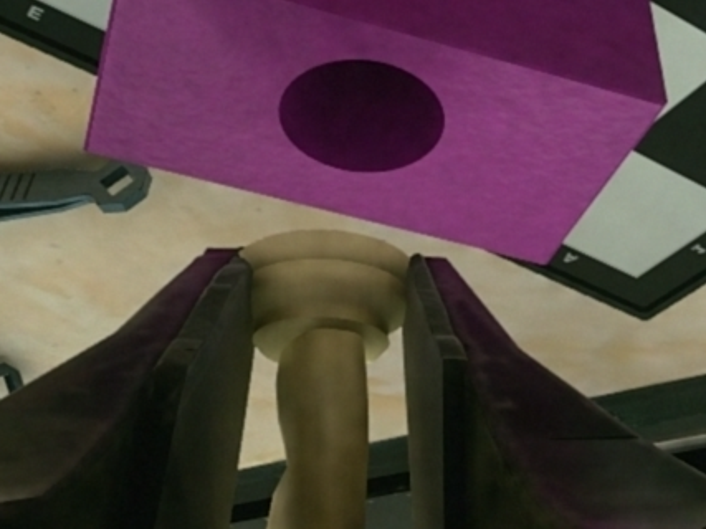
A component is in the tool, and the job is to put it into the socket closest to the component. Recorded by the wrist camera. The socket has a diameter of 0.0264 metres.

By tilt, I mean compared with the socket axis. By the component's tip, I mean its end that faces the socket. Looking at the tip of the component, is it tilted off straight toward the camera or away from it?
Toward
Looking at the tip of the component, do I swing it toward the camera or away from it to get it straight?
Away
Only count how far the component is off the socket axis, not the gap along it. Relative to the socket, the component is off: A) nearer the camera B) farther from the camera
A
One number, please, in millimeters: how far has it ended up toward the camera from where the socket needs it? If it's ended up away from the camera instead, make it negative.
+2.1 mm
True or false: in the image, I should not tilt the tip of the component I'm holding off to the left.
True
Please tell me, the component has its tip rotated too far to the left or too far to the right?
Too far to the left.
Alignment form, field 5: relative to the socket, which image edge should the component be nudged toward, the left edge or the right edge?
Right edge
